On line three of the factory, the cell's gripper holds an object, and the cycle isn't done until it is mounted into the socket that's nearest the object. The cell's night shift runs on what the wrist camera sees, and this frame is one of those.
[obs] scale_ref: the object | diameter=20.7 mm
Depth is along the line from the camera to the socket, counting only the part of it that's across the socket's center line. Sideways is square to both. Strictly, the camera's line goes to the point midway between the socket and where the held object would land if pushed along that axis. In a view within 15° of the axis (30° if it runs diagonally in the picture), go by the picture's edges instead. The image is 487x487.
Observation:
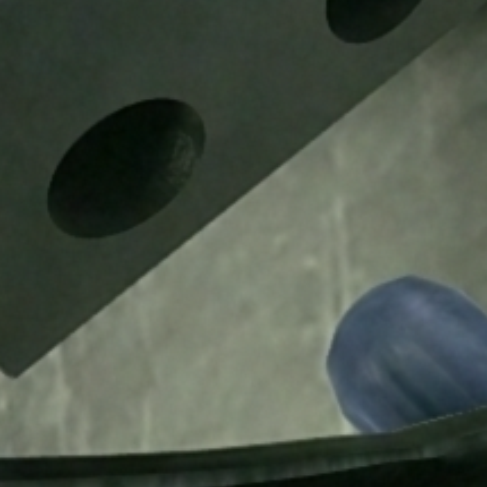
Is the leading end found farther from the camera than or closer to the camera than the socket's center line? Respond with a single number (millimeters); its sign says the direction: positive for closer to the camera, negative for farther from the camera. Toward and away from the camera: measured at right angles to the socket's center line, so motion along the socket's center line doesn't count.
-8

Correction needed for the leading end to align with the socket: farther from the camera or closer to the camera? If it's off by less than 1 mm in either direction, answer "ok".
Closer

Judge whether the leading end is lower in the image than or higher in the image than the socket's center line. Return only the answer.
Higher

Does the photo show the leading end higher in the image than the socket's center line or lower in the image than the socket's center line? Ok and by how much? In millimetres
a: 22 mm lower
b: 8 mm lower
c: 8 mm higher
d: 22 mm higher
c

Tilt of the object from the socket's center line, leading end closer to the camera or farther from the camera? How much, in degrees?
Closer, 1°

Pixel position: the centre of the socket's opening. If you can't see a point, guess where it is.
[131, 169]

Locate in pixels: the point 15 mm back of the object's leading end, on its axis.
[447, 394]

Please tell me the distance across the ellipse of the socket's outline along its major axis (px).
181 px

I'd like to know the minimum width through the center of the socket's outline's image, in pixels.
108 px

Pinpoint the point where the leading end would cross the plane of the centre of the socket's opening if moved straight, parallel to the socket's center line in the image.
[201, 156]

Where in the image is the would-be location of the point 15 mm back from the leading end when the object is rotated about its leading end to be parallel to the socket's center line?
[446, 394]

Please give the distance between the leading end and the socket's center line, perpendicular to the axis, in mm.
11 mm
